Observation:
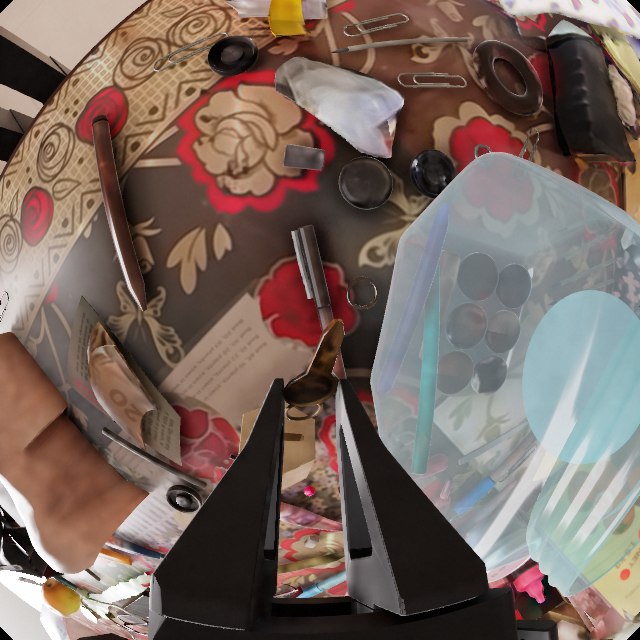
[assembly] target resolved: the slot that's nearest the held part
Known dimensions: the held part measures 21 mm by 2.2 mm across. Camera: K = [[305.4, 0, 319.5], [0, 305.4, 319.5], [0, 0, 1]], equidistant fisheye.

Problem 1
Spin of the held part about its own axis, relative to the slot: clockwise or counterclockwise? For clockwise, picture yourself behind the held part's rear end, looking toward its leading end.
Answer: Counterclockwise
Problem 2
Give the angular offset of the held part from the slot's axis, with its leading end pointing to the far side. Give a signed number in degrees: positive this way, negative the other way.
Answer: -7
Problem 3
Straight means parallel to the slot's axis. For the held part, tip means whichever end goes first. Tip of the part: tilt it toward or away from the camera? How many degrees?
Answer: Away, 7°
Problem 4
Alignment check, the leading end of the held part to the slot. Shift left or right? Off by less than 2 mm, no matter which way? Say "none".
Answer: Left
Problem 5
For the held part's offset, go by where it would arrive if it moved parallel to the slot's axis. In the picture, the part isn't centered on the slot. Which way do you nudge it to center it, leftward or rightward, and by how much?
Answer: Leftward, 8.1 mm
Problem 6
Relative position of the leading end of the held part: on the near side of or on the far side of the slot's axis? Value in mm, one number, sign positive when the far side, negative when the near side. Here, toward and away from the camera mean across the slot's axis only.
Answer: 4.5
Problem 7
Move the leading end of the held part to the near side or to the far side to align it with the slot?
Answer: Near side
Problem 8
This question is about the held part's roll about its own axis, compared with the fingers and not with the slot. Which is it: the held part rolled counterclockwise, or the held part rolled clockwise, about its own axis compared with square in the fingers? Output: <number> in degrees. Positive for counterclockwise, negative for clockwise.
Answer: 13
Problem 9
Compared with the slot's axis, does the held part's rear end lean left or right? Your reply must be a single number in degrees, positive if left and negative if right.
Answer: -6
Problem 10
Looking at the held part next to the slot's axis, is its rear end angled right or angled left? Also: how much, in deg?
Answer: 6° right
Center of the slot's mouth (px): (278, 436)
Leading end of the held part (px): (299, 419)
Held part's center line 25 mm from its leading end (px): (313, 384)
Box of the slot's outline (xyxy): [251, 431, 303, 441]
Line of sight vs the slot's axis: 21°
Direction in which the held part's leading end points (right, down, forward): [-0.24, 0.74, 0.63]
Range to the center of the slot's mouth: 13.6 cm
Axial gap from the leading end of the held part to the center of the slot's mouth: 11.1 mm
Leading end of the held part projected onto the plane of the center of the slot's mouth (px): (297, 429)
